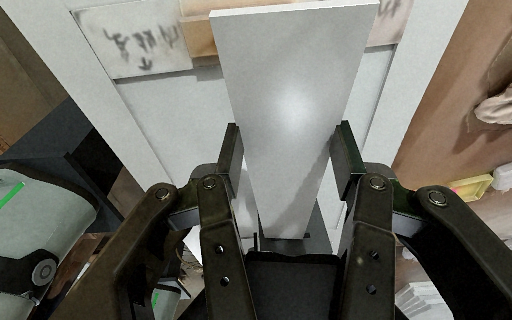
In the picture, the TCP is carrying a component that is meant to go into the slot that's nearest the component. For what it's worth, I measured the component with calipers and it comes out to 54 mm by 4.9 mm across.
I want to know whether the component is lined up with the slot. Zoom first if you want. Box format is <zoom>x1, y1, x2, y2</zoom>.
<zoom>190, 120, 340, 270</zoom>
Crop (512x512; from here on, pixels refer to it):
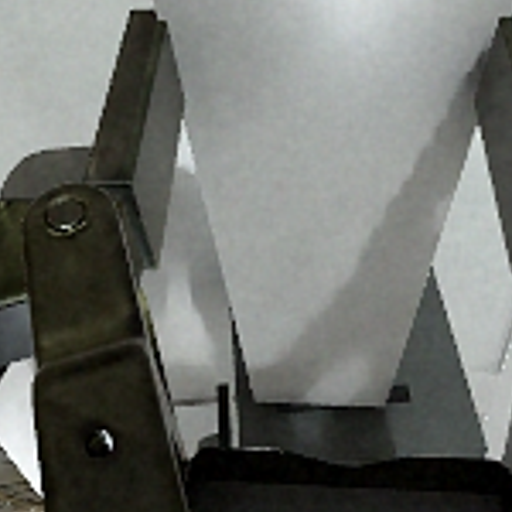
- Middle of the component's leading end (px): [319, 398]
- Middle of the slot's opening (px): [342, 399]
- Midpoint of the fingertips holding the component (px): [329, 38]
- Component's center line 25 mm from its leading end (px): [320, 381]
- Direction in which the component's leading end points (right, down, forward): [0.10, 0.55, 0.83]
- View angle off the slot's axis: 25.3°

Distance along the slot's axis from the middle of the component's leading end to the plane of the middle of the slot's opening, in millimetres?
Hard to tell from this far: about 0 to 28 mm. A closer look would help.
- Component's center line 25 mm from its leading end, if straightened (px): [318, 369]
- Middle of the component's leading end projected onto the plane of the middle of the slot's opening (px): [319, 405]

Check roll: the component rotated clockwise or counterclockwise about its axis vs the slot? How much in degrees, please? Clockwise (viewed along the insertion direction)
7.7° clockwise

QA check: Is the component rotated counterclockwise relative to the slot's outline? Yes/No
No

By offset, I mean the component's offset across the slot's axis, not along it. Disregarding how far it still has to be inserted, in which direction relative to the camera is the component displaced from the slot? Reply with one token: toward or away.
toward

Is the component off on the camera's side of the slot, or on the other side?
the camera's side

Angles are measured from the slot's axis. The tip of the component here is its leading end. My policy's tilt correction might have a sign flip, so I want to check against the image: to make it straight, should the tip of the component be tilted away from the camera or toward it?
The tip should be tilted toward the camera.

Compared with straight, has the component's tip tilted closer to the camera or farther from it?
Farther from the camera.

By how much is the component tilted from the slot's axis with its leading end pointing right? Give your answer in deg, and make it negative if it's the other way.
-1.2
